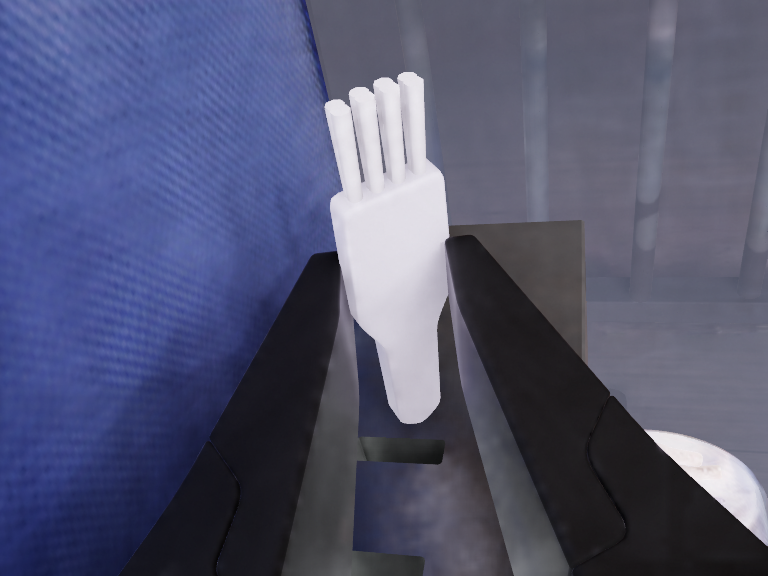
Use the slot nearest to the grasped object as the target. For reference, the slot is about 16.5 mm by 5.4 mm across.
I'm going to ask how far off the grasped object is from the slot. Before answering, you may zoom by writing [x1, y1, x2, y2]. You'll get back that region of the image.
[200, 110, 650, 560]
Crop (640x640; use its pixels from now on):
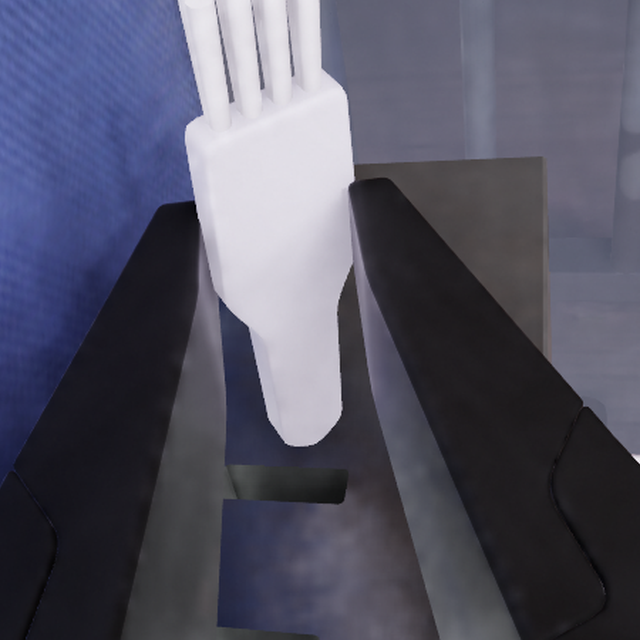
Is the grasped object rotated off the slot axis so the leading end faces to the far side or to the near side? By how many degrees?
Far side, 7°
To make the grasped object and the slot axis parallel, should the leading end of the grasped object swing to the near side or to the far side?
Near side
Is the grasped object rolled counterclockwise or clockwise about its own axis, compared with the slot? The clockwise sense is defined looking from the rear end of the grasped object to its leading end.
Counterclockwise
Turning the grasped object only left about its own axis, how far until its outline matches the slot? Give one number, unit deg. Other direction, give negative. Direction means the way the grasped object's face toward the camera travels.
40
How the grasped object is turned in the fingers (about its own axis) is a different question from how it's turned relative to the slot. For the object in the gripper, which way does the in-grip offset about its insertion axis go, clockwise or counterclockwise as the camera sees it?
counterclockwise
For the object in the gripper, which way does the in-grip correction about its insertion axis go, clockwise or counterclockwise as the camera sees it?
clockwise
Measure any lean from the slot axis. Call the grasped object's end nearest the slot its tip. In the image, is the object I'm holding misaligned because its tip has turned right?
No
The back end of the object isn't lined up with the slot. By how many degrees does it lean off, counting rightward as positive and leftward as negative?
+4°
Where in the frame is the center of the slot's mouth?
(282, 483)
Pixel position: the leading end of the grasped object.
(307, 432)
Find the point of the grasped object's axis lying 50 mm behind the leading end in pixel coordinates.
(263, 98)
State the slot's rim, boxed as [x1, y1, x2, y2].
[215, 464, 349, 504]
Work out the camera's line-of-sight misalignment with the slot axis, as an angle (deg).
40°
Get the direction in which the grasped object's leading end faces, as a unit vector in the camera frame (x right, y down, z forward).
[0.11, 0.70, 0.71]
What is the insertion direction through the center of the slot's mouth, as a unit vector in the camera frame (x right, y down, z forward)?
[0.19, 0.76, 0.62]
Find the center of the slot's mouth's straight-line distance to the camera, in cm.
13.3 cm
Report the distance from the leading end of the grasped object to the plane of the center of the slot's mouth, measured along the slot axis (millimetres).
8.9 mm
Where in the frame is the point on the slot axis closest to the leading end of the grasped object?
(269, 437)
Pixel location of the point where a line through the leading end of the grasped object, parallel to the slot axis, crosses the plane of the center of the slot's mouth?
(319, 479)
